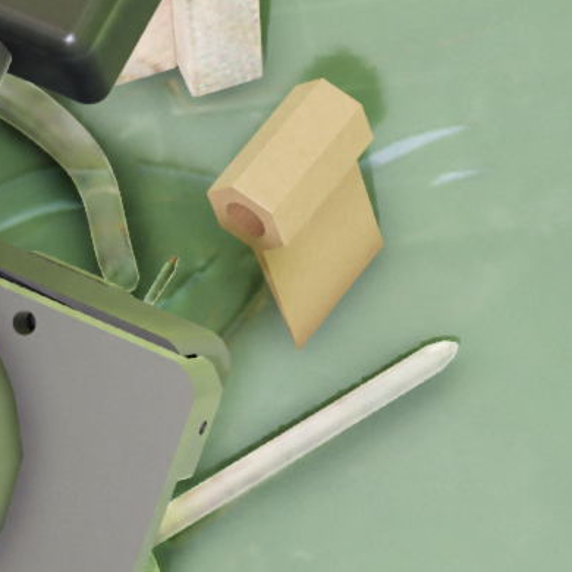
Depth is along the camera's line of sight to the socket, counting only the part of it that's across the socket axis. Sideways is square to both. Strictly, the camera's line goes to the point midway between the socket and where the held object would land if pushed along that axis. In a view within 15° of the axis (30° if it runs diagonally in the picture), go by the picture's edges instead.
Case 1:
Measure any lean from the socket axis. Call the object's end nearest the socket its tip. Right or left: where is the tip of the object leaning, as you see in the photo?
left
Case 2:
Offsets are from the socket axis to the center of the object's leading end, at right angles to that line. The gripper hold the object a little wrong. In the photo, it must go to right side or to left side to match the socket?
Right side
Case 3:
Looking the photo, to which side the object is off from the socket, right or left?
Left
